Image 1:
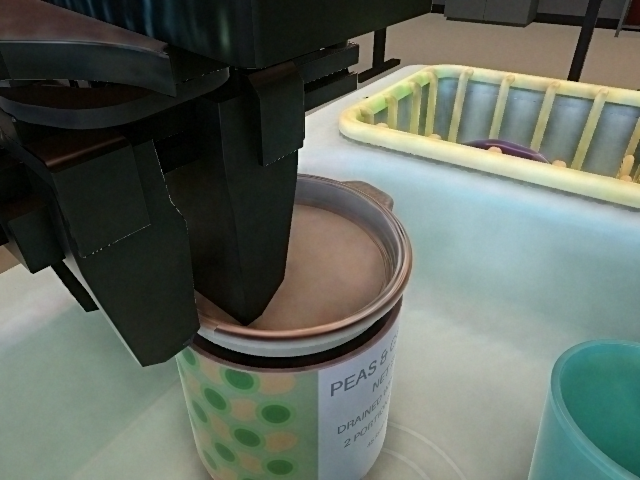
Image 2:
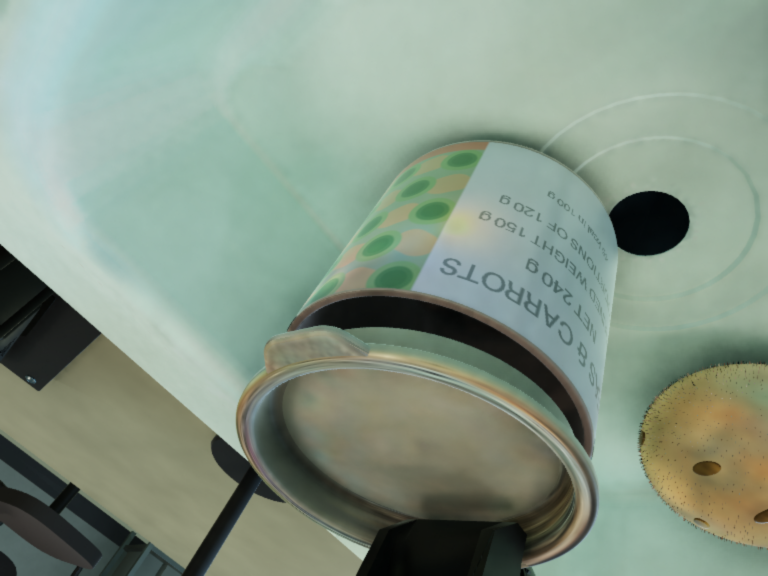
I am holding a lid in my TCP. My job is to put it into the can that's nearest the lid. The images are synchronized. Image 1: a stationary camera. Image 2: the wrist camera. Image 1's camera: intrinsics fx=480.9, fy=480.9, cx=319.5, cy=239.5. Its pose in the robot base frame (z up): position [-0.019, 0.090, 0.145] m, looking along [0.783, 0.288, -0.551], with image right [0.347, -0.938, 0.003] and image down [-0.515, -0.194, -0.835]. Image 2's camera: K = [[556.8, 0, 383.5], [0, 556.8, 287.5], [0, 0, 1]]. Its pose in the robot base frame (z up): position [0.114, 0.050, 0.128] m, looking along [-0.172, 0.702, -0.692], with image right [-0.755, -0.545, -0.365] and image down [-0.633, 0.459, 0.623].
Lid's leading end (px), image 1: [282, 266]
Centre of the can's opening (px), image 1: [285, 282]
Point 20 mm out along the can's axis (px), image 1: [282, 218]
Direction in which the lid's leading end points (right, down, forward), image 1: [-0.04, 0.78, 0.63]
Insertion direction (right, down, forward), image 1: [0.00, 0.83, 0.55]
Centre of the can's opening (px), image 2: [423, 414]
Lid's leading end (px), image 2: [415, 438]
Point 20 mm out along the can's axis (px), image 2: [386, 505]
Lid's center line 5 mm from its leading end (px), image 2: [409, 461]
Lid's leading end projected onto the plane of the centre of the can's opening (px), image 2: [424, 415]
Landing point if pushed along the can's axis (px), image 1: [283, 283]
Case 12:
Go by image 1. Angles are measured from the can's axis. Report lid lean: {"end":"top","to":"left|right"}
{"end":"top","to":"right"}
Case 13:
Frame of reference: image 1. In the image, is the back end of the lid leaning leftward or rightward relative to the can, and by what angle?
Rightward, 2°
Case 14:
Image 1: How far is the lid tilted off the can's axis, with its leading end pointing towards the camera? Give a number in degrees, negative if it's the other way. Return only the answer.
-6
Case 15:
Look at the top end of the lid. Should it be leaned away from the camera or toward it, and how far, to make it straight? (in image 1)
Away from the camera, 6 degrees
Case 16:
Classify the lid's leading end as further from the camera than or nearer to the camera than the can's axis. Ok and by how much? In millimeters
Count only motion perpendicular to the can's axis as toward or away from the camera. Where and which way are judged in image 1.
Nearer, 0.3 mm
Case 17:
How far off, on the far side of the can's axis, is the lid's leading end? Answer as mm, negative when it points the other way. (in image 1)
-0.3
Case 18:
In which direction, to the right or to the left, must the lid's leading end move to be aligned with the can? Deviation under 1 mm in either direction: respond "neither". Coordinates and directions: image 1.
neither
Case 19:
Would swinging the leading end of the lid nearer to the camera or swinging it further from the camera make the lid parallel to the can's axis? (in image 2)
Nearer
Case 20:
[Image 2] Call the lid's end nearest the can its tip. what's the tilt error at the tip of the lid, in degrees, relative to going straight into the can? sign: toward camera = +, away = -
-2°
